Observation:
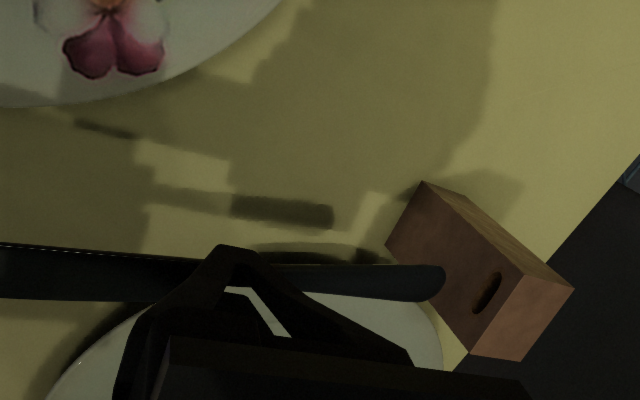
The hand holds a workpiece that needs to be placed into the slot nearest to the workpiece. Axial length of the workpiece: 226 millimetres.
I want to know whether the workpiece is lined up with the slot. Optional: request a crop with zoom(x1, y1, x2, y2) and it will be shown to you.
zoom(320, 160, 560, 400)
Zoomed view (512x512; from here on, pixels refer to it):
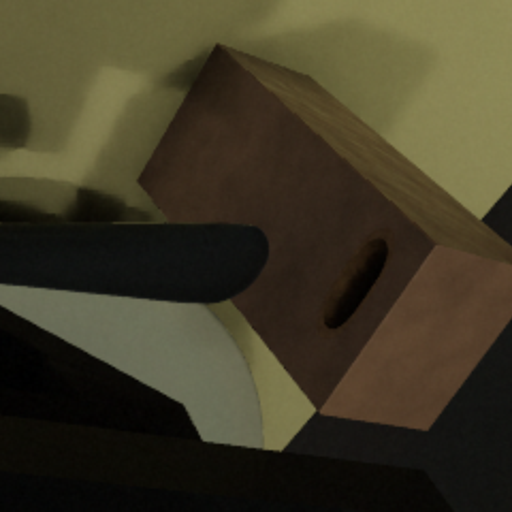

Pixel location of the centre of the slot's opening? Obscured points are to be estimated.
(354, 283)

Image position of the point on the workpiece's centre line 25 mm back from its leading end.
(177, 262)

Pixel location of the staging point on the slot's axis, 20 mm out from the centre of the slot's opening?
(291, 268)

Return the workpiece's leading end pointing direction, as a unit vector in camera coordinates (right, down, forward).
[0.83, 0.12, 0.55]

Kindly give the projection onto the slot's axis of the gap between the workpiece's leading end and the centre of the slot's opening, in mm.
25.0

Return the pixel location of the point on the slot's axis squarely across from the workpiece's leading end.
(275, 264)

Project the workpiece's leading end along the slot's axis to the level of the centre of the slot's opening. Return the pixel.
(342, 284)

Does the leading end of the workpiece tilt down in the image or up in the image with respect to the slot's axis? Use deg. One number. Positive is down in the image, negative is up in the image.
-8

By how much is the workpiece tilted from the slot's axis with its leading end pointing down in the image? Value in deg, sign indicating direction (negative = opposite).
-8

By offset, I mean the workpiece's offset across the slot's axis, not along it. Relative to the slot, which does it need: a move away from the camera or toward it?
toward

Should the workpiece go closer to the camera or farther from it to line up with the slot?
Closer

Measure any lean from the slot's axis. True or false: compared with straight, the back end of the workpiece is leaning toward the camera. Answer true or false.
true
